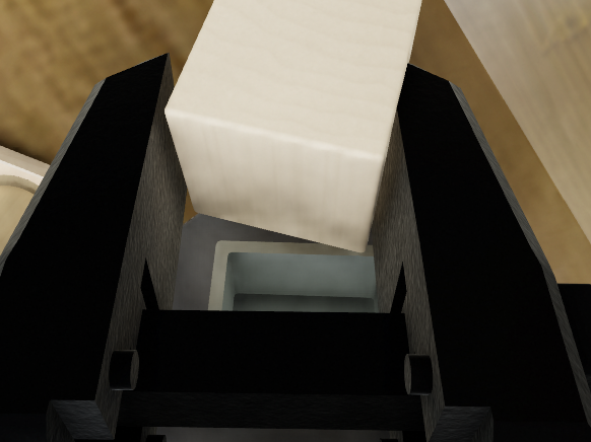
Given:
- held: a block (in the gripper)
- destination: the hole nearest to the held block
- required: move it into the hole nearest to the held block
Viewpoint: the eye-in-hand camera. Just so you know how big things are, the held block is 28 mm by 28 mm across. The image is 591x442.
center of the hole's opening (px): (302, 325)
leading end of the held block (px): (300, 160)
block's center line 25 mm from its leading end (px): (299, 63)
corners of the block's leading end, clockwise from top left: (245, 79), (398, 111), (364, 255), (192, 213)
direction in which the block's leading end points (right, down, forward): [0.04, 0.52, 0.86]
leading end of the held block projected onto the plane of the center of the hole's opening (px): (299, 241)
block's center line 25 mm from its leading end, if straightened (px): (300, 46)
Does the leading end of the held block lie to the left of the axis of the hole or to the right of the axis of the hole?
left
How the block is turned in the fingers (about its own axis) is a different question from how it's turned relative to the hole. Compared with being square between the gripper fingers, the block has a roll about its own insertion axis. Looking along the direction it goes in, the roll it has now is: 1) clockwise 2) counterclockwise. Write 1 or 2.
1
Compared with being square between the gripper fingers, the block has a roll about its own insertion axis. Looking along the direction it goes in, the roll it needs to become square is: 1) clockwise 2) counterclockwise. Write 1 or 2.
2
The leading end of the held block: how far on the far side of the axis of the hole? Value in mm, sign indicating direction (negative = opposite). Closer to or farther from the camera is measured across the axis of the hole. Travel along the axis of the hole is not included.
17.7
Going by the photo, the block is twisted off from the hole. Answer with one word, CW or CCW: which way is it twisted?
CW
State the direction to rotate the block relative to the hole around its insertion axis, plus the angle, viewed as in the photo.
counterclockwise, 13.4°
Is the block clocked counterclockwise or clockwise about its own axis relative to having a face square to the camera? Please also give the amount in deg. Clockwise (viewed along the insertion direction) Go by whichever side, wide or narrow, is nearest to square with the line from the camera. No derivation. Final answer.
clockwise, 15.4 degrees
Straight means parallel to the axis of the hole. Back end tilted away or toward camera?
toward
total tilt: 7.7 degrees
